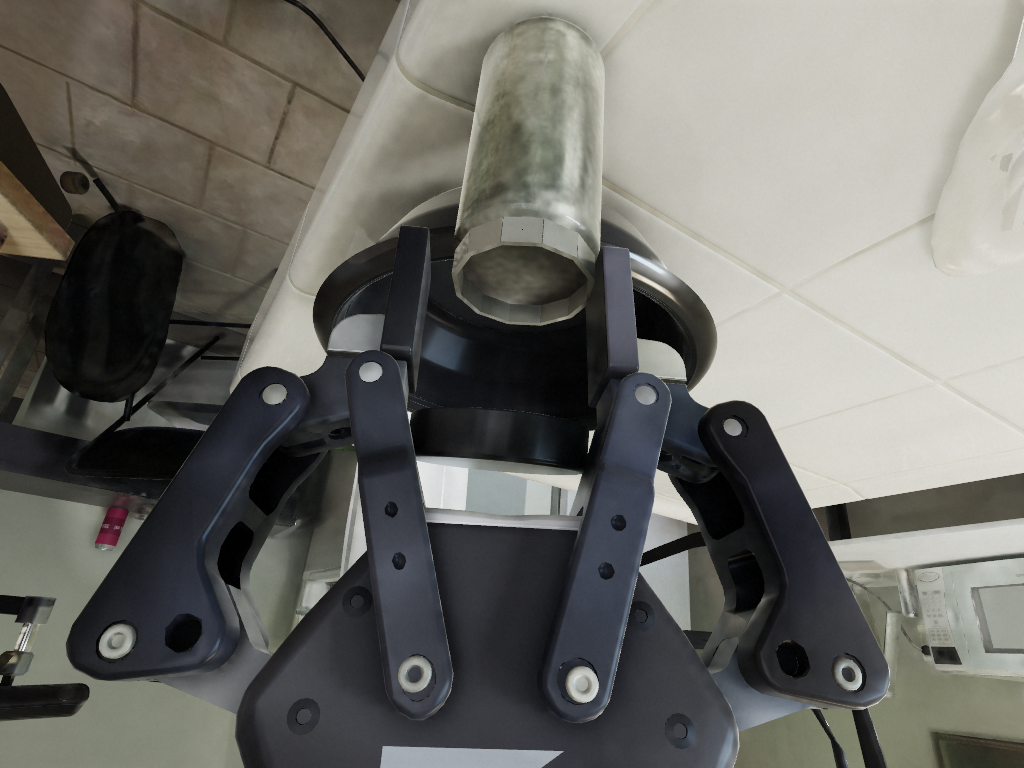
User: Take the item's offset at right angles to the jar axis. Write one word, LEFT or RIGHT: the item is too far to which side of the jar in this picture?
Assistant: LEFT

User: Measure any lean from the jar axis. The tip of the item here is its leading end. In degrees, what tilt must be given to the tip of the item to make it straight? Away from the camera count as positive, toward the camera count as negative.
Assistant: +14°

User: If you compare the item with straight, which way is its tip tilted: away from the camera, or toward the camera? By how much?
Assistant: Toward the camera, 14 degrees

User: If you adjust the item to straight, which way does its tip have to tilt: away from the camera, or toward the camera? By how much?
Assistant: Away from the camera, 14 degrees

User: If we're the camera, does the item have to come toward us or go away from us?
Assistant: toward us

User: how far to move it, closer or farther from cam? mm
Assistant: closer, 6.2 mm

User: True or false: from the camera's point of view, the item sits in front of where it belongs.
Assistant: False
